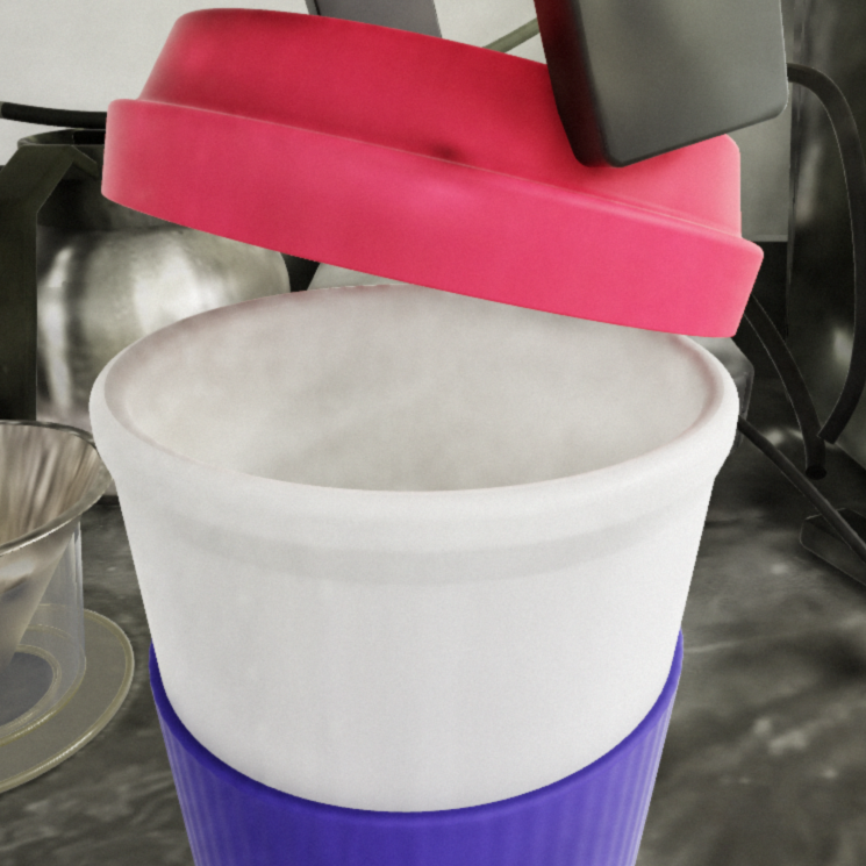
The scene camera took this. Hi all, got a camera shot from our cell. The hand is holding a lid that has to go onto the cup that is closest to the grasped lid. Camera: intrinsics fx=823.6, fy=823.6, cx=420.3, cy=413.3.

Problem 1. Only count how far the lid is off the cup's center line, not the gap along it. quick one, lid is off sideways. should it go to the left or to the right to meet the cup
to the left
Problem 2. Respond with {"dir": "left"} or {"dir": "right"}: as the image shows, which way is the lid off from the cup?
{"dir": "right"}
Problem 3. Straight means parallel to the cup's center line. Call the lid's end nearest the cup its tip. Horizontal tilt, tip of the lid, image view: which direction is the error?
Left
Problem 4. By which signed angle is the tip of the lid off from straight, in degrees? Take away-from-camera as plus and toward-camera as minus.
-8.6°
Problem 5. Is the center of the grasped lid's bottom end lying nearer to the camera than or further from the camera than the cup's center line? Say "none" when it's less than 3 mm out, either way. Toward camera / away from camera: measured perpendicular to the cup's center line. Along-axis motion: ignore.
further
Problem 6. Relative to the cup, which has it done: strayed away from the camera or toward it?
away
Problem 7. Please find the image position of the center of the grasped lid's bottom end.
(424, 258)
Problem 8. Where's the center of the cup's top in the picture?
(414, 355)
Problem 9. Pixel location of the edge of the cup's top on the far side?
(415, 281)
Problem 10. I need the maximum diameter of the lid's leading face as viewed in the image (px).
650 px
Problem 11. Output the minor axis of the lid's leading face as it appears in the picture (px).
42 px
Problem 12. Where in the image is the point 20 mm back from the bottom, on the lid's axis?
(454, 119)
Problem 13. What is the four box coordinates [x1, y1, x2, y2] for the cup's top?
[91, 281, 736, 505]
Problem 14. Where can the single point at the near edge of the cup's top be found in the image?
(412, 505)
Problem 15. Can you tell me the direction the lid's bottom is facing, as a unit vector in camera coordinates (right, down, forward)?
[-0.22, 0.95, 0.24]
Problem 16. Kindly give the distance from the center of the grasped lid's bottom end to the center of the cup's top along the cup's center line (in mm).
12.6 mm
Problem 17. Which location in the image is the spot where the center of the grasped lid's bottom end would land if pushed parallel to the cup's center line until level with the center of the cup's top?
(423, 339)
